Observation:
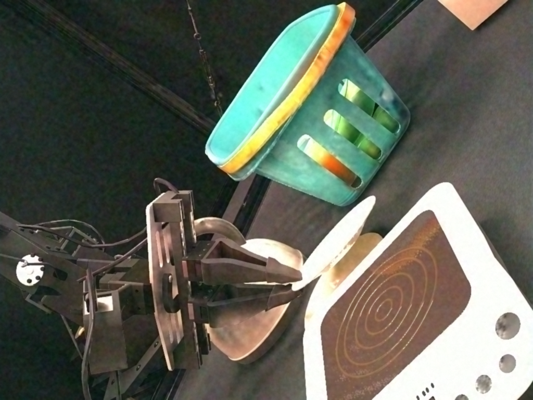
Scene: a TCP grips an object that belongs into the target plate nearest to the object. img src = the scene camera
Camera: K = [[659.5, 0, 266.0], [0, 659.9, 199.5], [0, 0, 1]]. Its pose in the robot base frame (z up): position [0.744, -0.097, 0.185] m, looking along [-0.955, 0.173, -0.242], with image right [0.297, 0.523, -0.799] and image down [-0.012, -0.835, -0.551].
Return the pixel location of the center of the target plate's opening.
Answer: x=342, y=284

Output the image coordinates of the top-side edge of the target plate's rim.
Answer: x=374, y=236

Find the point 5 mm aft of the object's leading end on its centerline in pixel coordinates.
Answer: x=336, y=246

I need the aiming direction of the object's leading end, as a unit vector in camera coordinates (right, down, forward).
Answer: [0.75, 0.66, 0.04]

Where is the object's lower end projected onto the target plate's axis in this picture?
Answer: x=326, y=273

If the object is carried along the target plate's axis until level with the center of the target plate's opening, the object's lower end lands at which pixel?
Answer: x=357, y=261

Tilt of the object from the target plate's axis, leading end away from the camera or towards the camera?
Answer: towards

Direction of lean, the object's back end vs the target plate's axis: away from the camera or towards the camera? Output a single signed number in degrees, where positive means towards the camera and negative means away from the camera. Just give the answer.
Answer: -11.7

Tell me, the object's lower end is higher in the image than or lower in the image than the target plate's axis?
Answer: higher

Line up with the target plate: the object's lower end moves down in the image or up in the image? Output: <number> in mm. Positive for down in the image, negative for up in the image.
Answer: 22

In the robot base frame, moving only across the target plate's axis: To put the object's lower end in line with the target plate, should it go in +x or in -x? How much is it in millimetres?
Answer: -x, 2 mm

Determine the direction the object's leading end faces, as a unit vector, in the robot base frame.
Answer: [0.18, -0.15, -0.97]

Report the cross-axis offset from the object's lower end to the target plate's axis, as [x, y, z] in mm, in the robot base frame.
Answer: [-2.0, -22.0, 0.0]
